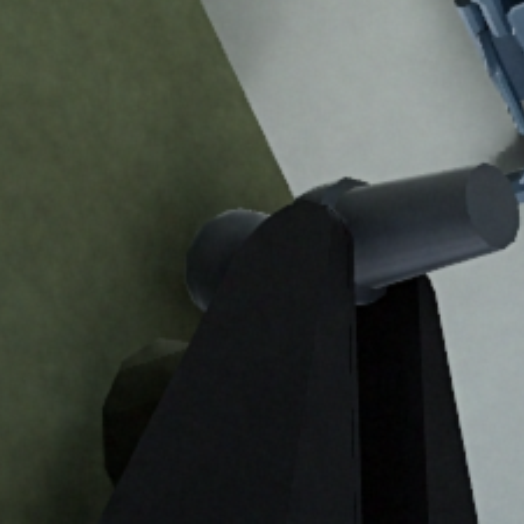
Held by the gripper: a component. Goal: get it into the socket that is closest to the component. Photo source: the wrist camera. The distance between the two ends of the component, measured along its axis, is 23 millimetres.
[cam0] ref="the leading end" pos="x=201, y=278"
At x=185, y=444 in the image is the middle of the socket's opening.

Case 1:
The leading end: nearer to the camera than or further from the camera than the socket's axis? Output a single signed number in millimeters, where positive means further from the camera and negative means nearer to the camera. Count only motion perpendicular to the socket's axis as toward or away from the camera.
2.7

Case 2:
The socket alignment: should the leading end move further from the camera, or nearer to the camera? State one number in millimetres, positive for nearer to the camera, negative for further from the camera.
2.7

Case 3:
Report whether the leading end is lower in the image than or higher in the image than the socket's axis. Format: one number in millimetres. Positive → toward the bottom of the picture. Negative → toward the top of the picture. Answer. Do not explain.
-9.4

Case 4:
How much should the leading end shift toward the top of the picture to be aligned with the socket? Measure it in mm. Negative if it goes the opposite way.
-9.4

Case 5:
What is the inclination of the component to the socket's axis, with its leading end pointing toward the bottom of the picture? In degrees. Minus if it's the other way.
-5

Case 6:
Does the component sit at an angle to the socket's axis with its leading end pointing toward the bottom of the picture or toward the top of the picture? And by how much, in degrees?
5 degrees up

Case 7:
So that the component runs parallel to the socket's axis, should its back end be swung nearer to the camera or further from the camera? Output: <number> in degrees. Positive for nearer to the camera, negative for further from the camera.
0
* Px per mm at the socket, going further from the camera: 12.0
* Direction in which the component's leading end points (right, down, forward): [-0.71, 0.25, 0.66]
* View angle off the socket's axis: 42 degrees
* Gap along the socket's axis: 2.9 mm
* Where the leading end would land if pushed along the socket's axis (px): x=171, y=289
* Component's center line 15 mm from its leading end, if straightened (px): x=374, y=214
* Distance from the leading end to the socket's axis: 9.8 mm
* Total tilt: 5 degrees
